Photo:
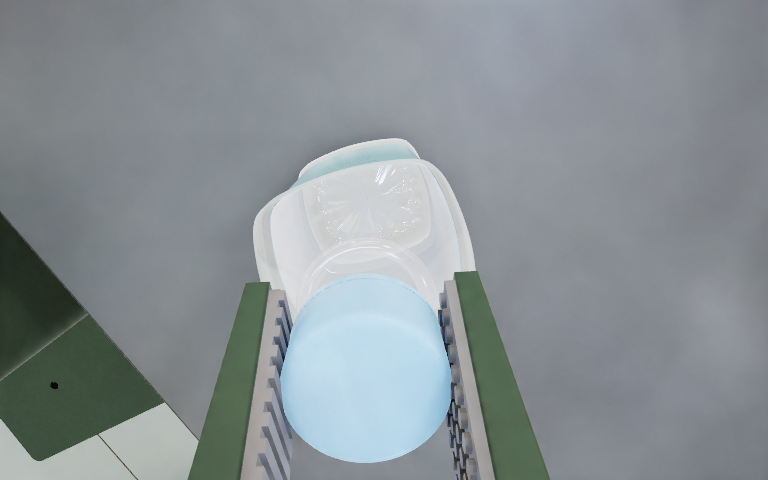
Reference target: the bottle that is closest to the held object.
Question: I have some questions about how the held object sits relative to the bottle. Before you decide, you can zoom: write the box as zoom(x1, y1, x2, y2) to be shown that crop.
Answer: zoom(190, 170, 500, 480)
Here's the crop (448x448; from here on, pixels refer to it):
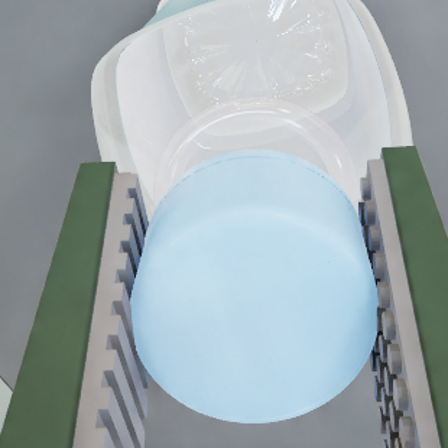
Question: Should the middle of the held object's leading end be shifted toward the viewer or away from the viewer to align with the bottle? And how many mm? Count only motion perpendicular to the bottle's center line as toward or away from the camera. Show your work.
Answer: Leading end at [255, 248], bottle at [256, 197]
Gap along the axis ≈ 13.9 mm
Pushed straight on, it lands at [255, 211]
Its miss has a component of 13.2 px away from the viewer
Scale that way ≈ 5.7 px/mm
Offset = 13.2 / 5.7 = 2.3 mm
Answer: 2.3 mm toward
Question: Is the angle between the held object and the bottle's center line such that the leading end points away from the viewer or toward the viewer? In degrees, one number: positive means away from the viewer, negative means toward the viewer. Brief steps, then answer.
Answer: If it were straight, the held object would be seen about 26° from end-on
It's seen about 29° from end-on
Its rear end leans 29 - 26 = 3° away from the viewer, so its leading end points toward the viewer
Answer: -3
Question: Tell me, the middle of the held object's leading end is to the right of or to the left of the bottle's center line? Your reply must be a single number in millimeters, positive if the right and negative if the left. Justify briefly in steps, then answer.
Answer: Leading end at [255, 248], bottle at [256, 197]
Gap along the axis ≈ 13.9 mm
Pushed straight on, it lands at [255, 211]
Its miss has a component of 0.7 px to the left
Scale that way ≈ 6.12 px/mm
Offset = 0.7 / 6.12 = 0.1 mm
Answer: -0.1
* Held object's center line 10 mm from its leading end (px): [255, 285]
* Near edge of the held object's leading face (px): [255, 147]
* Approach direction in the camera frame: [-0.03, -0.25, 0.97]
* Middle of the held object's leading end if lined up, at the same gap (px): [256, 234]
